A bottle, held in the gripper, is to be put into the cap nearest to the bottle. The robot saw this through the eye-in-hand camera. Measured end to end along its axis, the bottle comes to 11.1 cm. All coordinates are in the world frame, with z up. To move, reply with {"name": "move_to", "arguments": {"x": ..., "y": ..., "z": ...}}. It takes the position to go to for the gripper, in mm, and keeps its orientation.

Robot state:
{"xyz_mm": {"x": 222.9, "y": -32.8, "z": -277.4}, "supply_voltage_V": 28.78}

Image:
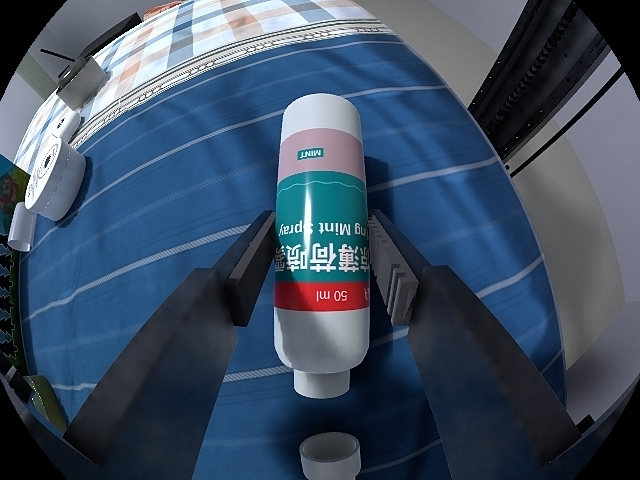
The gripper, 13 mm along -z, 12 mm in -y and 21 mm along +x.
{"name": "move_to", "arguments": {"x": 243.9, "y": -44.8, "z": -290.4}}
